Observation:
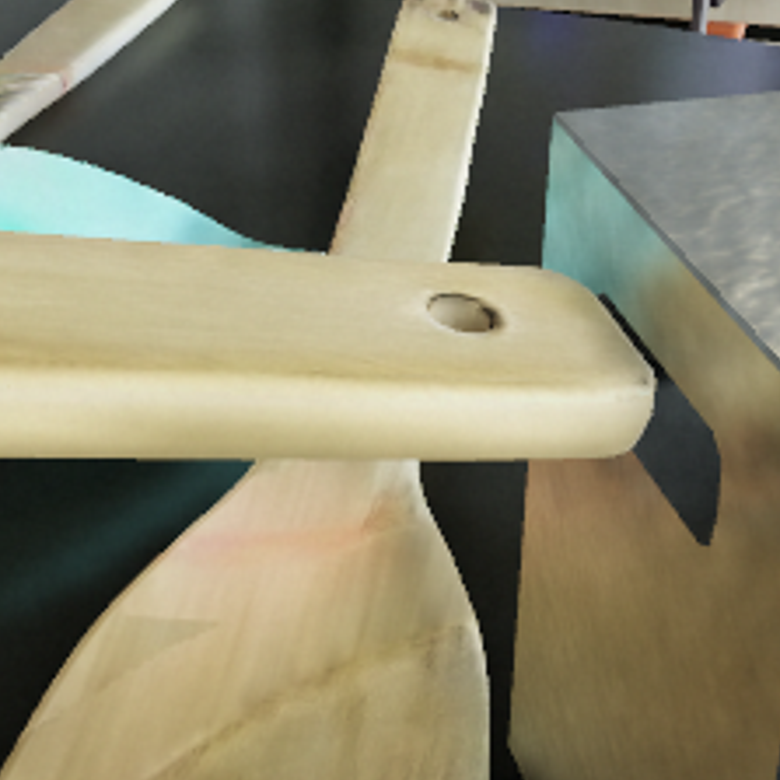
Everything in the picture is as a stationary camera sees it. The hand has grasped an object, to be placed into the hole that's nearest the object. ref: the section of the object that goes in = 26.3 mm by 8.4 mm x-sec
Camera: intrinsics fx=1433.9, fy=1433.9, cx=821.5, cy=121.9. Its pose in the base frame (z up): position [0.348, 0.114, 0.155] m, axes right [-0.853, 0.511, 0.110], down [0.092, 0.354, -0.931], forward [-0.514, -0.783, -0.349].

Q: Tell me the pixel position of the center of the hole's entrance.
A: (648, 412)
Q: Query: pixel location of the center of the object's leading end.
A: (620, 357)
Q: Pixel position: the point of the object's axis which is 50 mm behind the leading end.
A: (49, 357)
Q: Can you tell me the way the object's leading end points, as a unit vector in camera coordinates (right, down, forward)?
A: [0.82, 0.09, 0.57]
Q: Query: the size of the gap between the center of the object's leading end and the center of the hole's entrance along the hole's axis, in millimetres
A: 2 mm
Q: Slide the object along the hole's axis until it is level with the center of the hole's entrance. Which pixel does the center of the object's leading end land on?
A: (640, 353)
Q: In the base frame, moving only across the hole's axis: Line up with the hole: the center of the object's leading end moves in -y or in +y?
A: +y
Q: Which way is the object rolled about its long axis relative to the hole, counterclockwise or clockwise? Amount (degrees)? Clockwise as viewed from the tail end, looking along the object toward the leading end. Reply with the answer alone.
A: Counterclockwise, 1 deg
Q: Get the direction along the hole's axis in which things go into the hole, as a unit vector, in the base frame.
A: [-1.00, 0.00, 0.00]
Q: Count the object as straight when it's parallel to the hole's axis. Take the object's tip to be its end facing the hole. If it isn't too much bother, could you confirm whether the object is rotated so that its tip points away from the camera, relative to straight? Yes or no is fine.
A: Yes
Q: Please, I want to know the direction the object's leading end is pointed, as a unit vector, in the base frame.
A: [-0.98, 0.01, -0.19]
